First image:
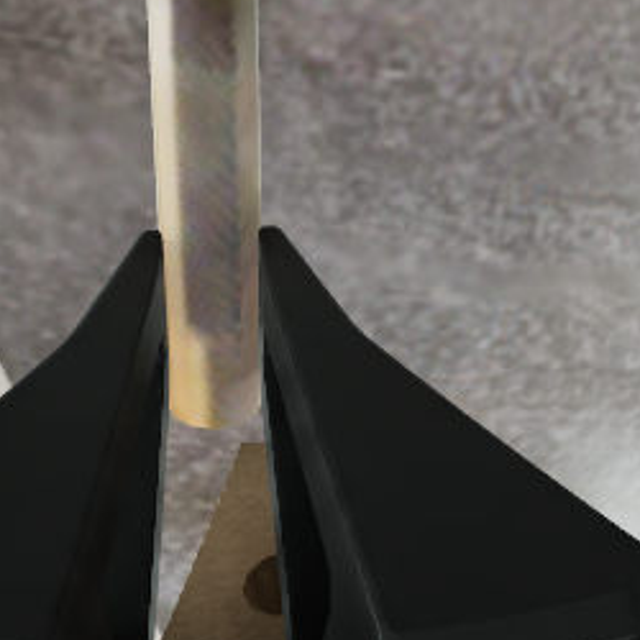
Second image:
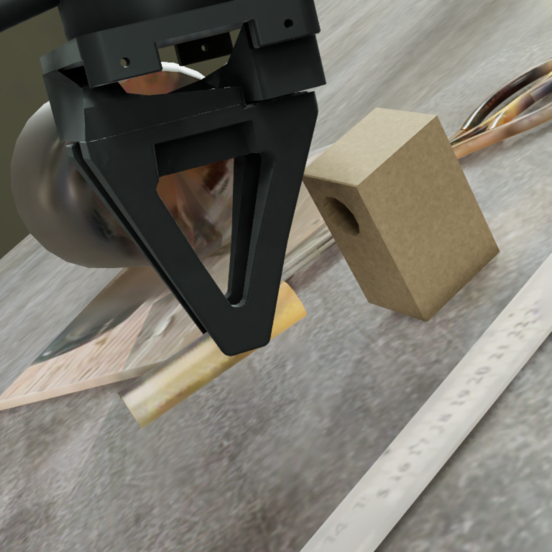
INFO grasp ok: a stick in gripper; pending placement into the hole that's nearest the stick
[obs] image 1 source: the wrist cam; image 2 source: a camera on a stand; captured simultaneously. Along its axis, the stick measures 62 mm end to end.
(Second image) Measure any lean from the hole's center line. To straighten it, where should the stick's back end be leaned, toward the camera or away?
It should be leaned toward the camera.

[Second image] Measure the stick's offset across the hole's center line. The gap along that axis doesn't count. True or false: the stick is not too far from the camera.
True

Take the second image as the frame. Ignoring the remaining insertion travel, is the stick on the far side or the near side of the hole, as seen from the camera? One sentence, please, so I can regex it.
It is on the near side.

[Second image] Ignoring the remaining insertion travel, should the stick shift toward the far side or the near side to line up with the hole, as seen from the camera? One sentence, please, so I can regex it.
It should shift toward the far side.

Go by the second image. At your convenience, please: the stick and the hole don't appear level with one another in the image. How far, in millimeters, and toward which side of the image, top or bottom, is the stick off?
Toward the bottom, 9.4 mm

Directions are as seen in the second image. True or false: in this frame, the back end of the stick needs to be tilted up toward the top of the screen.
False
